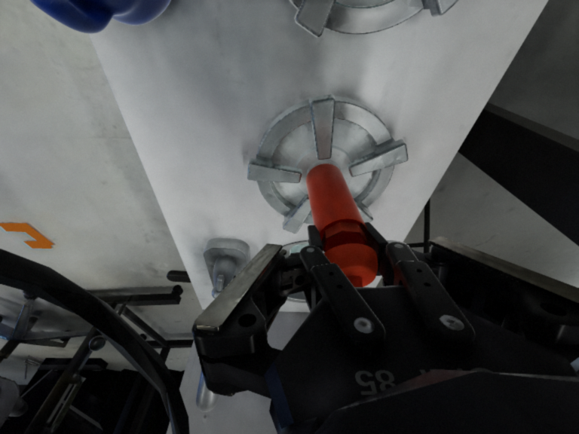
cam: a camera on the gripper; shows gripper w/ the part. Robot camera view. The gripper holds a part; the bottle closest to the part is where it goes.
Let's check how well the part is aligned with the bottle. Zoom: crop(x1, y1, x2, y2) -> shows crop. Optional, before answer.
crop(310, 200, 410, 300)
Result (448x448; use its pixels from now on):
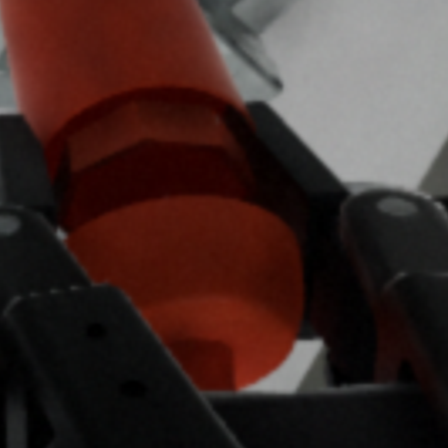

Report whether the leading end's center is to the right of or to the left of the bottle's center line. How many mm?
0.6 mm left

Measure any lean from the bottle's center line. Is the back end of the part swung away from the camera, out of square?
Yes

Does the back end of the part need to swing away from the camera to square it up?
No

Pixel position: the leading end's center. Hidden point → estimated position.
[166, 271]

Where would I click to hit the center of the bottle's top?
[155, 207]

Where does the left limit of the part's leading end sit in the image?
[41, 293]

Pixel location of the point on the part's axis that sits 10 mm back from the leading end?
[180, 336]

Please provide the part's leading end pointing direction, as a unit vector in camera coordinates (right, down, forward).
[-0.01, -0.72, 0.69]

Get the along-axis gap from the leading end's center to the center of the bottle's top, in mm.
11.6

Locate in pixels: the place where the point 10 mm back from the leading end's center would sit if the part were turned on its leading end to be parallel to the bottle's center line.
[181, 333]

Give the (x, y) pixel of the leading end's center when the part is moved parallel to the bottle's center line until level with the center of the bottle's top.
[151, 207]
